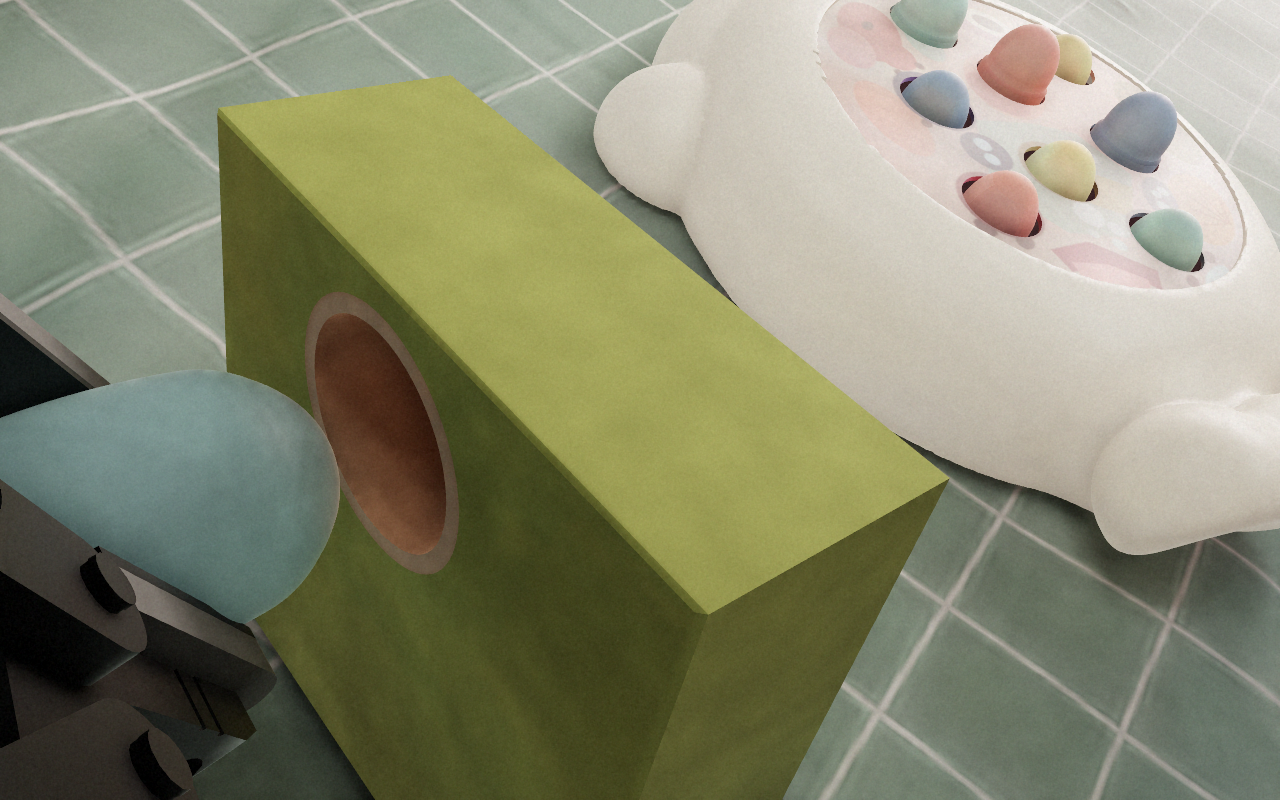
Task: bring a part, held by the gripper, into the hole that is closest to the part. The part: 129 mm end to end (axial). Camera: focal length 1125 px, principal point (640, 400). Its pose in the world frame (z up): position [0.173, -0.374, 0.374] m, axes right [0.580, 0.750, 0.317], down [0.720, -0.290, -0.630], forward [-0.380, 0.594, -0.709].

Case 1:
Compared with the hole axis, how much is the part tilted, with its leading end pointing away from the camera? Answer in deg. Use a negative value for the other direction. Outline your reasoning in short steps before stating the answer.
If it were straight, the part would be seen about 69° from end-on
It's seen about 70° from end-on
Its tail end leans 70 - 69 = 1° away from the camera, so its leading end points toward the camera
=> -1
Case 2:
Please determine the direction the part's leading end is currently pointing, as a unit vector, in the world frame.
[0.00, 1.00, 0.02]
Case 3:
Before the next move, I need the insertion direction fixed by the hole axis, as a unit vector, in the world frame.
[0.00, 1.00, 0.00]
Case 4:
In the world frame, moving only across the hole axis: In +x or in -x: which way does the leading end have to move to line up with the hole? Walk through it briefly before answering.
Move down in the image ≈ 0.0 mm, along [0.85, 0.00, -0.52]
Move away from the camera ≈ -2.6 mm, along [-0.52, 0.00, -0.85]
x: 0.0 × 0.85 + -2.6 × -0.52 = 1.4 mm
=> +x
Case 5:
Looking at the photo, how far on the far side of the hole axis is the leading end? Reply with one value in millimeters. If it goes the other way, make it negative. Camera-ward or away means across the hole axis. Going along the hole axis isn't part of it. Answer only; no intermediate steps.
2.6
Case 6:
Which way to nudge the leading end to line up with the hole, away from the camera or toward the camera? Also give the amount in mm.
Toward, 2.6 mm
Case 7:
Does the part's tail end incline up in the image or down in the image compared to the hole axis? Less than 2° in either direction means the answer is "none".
none
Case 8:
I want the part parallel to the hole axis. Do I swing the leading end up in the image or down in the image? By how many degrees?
Down, 1°
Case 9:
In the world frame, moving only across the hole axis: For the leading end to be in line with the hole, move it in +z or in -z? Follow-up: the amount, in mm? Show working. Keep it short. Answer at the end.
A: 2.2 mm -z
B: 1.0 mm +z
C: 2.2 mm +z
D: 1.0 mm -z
Move down in the image ≈ 0.0 mm, along [0.85, 0.00, -0.52]
Move away from the camera ≈ -2.6 mm, along [-0.52, 0.00, -0.85]
z: 0.0 × -0.52 + -2.6 × -0.85 = 2.2 mm
=> C
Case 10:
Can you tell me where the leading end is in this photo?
(326, 452)
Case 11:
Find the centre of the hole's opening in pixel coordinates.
(376, 435)
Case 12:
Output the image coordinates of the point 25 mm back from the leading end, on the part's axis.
(122, 526)
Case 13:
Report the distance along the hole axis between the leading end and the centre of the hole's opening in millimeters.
5.8 mm
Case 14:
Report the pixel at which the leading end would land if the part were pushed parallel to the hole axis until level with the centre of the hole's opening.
(368, 438)
